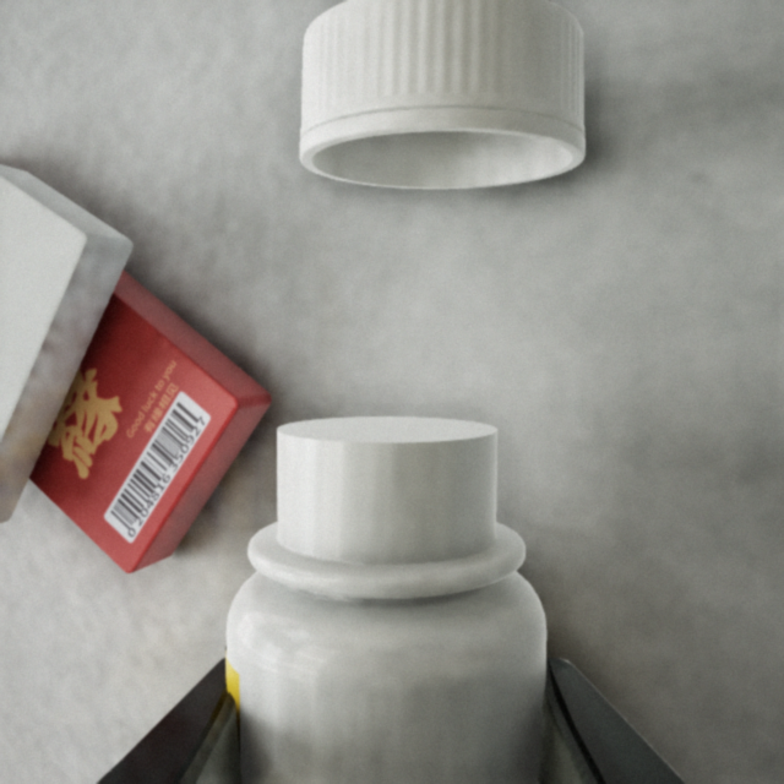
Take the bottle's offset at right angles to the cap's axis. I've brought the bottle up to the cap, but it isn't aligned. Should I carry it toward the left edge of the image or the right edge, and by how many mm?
The right edge, 6 mm
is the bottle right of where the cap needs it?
no
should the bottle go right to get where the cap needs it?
yes
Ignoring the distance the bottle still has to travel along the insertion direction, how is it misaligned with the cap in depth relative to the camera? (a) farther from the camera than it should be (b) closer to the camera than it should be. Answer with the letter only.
b
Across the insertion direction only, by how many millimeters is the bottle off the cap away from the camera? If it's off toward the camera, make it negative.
-4 mm
